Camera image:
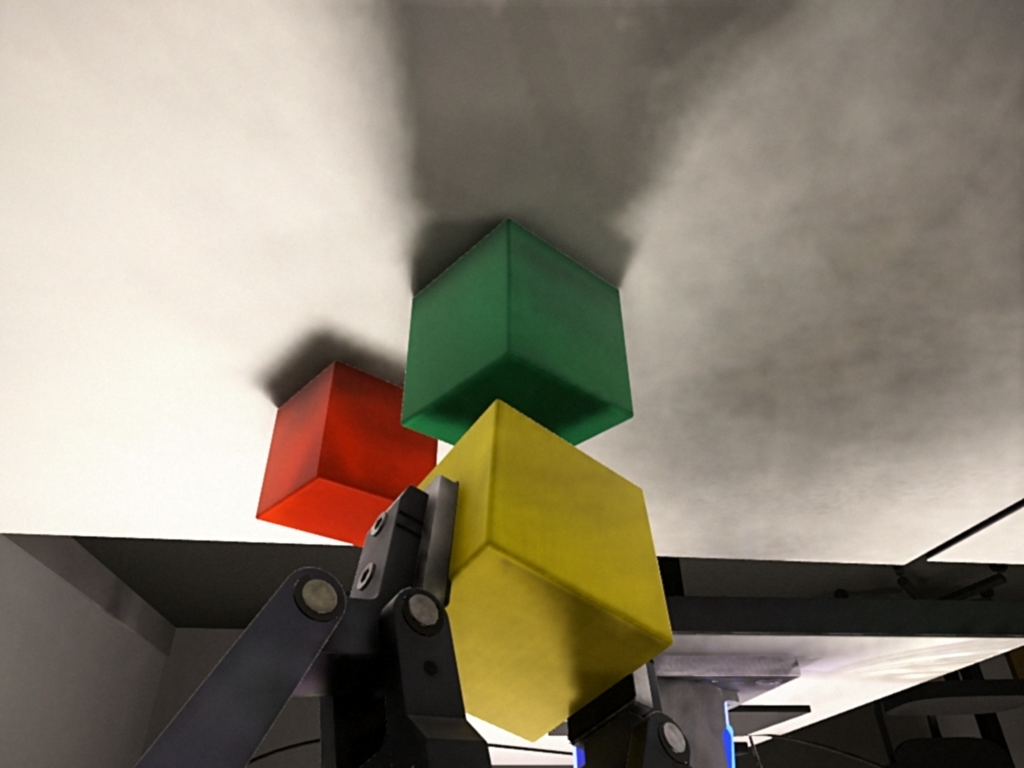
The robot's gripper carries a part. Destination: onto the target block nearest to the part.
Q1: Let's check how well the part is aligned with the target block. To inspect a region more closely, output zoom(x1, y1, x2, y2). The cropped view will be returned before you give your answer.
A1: zoom(270, 210, 770, 710)
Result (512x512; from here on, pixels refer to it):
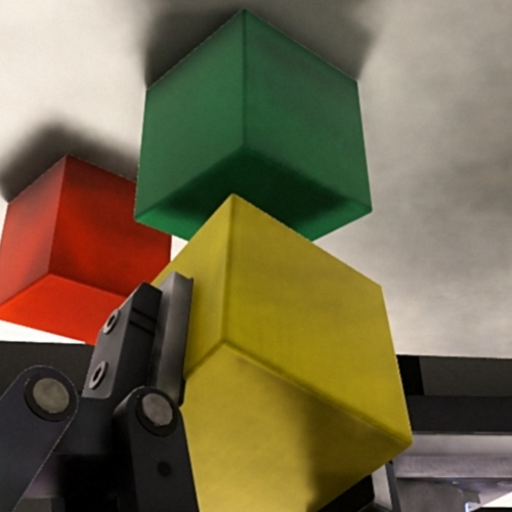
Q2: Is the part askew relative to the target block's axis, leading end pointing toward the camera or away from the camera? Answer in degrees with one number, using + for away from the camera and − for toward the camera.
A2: +24
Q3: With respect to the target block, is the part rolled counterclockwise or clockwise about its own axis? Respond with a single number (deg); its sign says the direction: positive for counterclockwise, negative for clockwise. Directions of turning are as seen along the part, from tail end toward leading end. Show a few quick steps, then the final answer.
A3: Across its leading end, its midline runs from (176, 253) to (323, 337)
Matched to the target block, that would run from (181, 248) to (317, 341)
So it's rolled about 5° counterclockwise
Final answer: +5
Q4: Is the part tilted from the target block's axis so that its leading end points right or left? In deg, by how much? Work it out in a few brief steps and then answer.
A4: Leading end at (252, 297)
30 mm back along its center line: (250, 385)
If it were straight, that would be at (253, 410)
The difference has a component of 2.7 px left
At about 4.17 px/mm, that's 2.7 / 4.17 = 0.6 mm
Its tail end leans asin(0.6 / 30) = 1° that way, so its leading end points right
Final answer: 1° right
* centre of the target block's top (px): (252, 217)
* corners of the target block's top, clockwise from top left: (131, 221), (244, 145), (375, 212), (257, 270)
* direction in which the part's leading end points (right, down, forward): [0.02, -0.55, 0.84]
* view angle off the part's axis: 43°
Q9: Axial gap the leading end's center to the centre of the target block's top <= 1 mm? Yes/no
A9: no
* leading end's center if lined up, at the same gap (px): (253, 296)
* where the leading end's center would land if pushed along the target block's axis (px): (251, 217)
